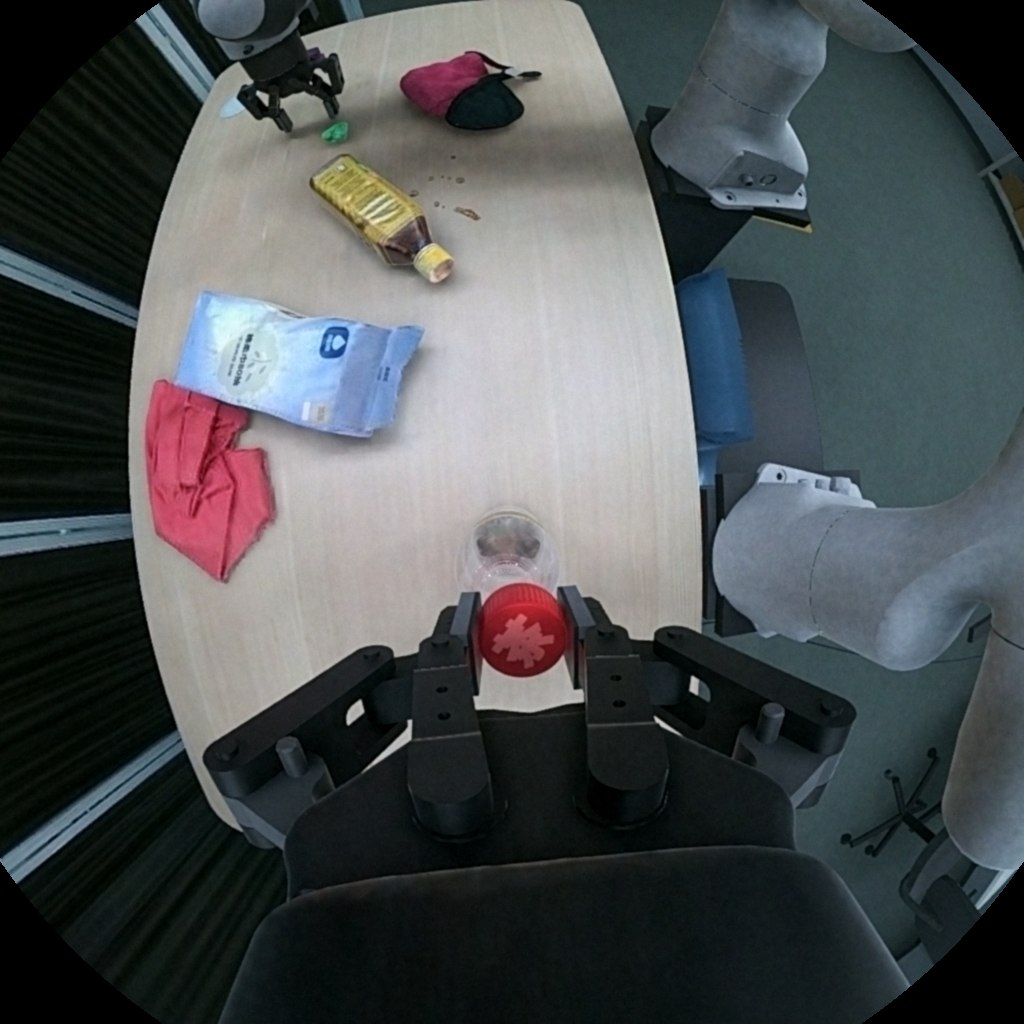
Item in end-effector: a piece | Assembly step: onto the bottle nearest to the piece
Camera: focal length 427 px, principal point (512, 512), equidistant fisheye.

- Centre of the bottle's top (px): (506, 598)
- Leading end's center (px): (520, 620)
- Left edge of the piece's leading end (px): (479, 620)
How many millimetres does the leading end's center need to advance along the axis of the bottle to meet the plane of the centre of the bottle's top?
Unclear from nearly end-on: about 15 to 34 mm. A side view would settle it.
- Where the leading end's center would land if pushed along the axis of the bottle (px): (519, 599)
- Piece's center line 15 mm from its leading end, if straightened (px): (521, 635)
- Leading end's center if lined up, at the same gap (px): (505, 619)
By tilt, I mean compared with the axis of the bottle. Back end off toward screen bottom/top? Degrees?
Toward screen bottom, 9°
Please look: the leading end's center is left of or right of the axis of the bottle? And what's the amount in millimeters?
Right, 5.3 mm
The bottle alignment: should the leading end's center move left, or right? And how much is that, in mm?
Left, 5.3 mm
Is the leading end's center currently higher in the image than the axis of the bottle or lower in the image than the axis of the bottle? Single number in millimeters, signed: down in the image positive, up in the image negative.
0.6
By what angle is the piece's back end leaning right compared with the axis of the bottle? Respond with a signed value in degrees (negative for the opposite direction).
1
